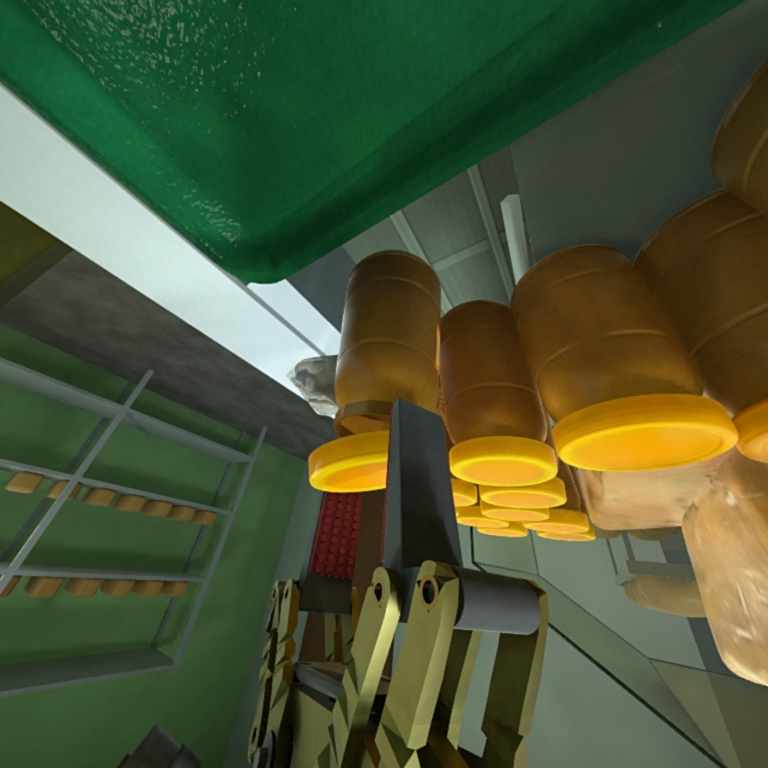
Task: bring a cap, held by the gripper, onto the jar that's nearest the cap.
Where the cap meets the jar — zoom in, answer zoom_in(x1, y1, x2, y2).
zoom_in(260, 330, 490, 560)
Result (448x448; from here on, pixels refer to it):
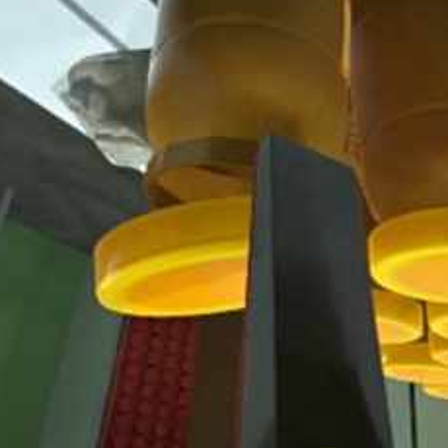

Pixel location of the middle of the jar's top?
(237, 206)

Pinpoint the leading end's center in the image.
(216, 243)

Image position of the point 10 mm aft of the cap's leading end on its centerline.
(221, 283)

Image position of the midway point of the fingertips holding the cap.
(228, 208)

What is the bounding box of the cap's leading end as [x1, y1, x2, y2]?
[94, 196, 332, 277]

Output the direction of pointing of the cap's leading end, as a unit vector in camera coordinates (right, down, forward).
[-0.14, -0.84, 0.52]

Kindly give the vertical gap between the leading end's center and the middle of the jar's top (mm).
12.7 mm

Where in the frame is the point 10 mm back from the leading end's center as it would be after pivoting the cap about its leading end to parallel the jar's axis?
(210, 283)

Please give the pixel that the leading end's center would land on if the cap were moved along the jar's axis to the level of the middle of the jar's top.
(223, 196)

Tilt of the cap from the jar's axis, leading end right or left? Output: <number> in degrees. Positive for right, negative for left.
-15

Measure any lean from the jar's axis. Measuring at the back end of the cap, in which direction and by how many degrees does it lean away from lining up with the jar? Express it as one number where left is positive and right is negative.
-15°

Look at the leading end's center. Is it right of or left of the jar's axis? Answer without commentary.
Left

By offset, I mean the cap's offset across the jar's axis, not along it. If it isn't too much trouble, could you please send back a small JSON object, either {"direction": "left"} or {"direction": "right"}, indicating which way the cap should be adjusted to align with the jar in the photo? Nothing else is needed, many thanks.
{"direction": "right"}

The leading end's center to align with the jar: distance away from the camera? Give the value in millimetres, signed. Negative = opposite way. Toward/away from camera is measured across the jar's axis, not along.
+5.4

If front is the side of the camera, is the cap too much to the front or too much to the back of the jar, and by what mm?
Too much to the front, 5.4 mm.
